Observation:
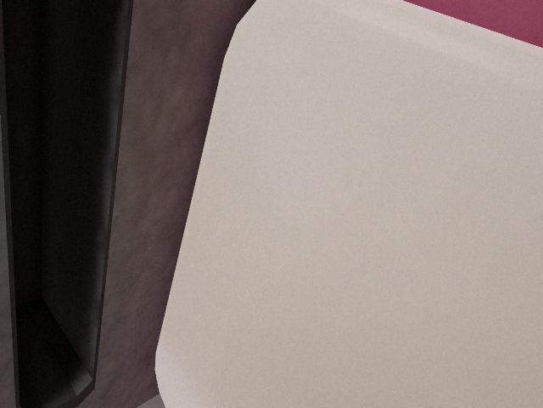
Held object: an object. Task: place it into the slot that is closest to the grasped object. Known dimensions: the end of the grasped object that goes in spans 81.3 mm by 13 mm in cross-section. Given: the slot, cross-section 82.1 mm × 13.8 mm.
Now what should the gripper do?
Shift the object 18.4 mm to the left and 7.3 mm toward the viewer. Then slide it straight in.

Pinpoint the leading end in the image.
(202, 226)

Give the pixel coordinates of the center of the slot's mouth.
(63, 248)

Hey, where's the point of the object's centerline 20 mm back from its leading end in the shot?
(284, 300)

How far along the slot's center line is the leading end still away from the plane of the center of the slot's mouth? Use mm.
9.4 mm

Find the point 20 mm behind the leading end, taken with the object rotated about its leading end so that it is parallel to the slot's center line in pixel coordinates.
(284, 299)

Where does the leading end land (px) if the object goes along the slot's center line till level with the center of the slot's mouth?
(172, 199)
